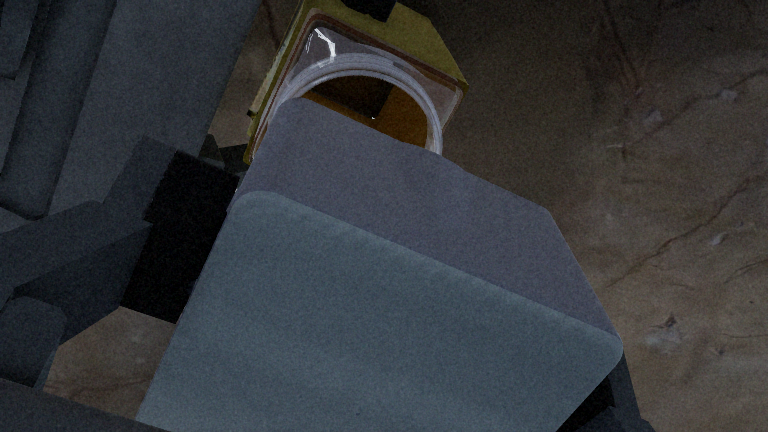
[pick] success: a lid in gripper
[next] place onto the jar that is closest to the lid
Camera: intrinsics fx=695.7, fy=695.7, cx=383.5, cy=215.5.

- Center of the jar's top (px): (356, 154)
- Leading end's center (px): (363, 267)
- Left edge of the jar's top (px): (270, 159)
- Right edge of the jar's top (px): (441, 149)
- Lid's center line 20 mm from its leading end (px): (360, 342)
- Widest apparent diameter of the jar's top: 171 px
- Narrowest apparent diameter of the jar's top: 159 px
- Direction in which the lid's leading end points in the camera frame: [0.00, -0.52, 0.85]
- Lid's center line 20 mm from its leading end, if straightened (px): (367, 333)
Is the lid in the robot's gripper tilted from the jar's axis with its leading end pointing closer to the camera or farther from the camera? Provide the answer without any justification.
Closer
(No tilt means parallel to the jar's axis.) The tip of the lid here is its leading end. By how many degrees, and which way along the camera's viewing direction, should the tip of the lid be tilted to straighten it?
5° away from the camera
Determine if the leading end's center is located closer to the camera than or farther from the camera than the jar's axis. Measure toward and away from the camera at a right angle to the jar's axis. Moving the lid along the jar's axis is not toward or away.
Closer
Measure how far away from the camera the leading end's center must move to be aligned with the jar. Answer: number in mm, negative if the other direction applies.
7.4
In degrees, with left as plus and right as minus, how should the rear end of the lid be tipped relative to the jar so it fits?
-3°
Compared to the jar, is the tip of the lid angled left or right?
Right.
